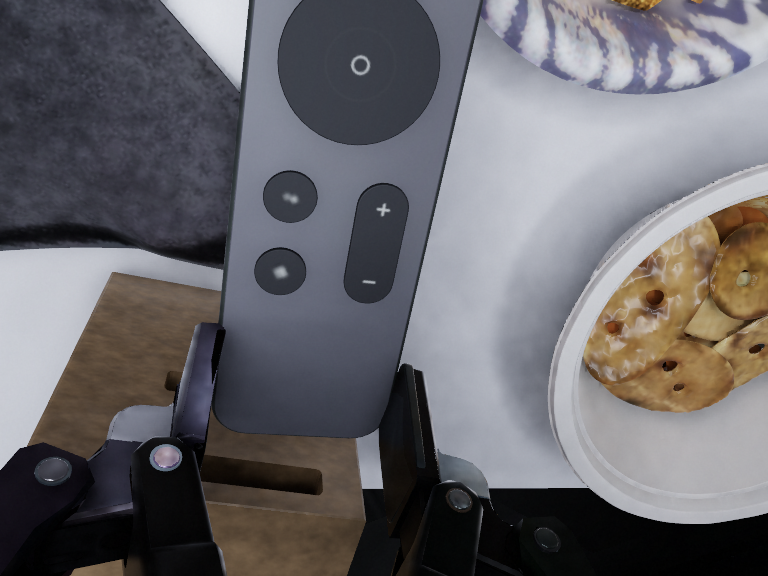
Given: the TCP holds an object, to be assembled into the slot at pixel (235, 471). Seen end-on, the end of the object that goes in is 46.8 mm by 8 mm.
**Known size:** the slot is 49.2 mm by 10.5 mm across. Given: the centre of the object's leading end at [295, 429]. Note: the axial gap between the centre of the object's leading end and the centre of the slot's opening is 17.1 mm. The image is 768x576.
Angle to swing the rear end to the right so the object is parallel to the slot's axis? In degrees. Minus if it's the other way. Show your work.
Leading end at [295, 429]
50 mm back along its center line: [322, 265]
If it were straight, that would be at [339, 269]
The difference has a component of 17.7 px to the left
At about 4.16 px/mm, that's 17.7 / 4.16 = 4.3 mm
Its rear end leans asin(4.3 / 50) = 5° that way, so its leading end points to the right
So: 5
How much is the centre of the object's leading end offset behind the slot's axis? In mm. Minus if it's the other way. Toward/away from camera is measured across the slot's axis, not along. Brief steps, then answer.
Leading end at [295, 429], slot at [235, 471]
Gap along the axis ≈ 17.1 mm
Pushed straight in, it lands at [282, 476]
Its miss has a component of 5.5 px away from the viewer
Scale that way ≈ 2.51 px/mm
Offset = 5.5 / 2.51 = 2.2 mm
So: 2.2
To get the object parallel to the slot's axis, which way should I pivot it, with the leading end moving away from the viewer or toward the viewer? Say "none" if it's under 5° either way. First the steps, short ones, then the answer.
If it were straight, the object would be seen about 52° from end-on
It's seen about 52° from end-on
Its rear end leans 52 - 52 = 0°
So: none
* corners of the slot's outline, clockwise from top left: [147, 447], [321, 469], [323, 496], [140, 474]
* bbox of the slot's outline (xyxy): [140, 447, 323, 496]
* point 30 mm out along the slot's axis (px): [256, 385]
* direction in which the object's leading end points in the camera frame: [-0.18, 0.88, 0.44]
